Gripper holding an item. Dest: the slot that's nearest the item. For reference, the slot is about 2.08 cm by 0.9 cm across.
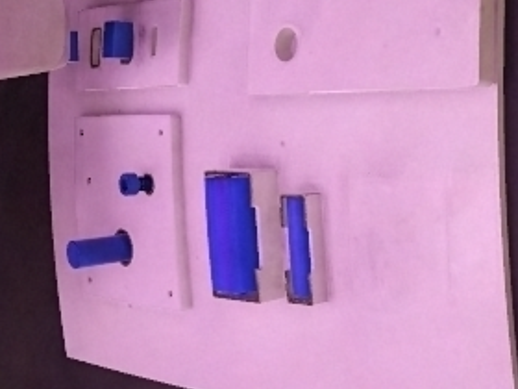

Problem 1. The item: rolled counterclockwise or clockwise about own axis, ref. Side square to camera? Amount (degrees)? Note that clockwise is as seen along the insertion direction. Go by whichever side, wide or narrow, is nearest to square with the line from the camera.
Can't tell exactly from this view: probably between 17° clockwise and 12° counterclockwise. I'd look again from closer, or from another side.

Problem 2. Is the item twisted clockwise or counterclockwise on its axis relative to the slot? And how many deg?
Can't tell exactly from this view: probably between 1° clockwise and 28° counterclockwise. A closer look or another angle would help.

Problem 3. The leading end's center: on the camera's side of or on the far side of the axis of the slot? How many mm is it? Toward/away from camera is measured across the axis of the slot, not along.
Hard to tell from this view: probably between 4 mm to the camera's side and 6 mm to the far side. A closer look or another angle would help.

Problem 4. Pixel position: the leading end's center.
(75,46)

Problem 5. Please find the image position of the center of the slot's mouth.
(95,47)

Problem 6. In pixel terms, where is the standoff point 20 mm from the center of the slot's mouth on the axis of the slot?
(71,45)

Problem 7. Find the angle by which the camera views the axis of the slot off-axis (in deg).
55°

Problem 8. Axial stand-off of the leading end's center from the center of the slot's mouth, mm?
16 mm

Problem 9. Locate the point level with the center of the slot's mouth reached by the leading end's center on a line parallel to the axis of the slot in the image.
(95,48)
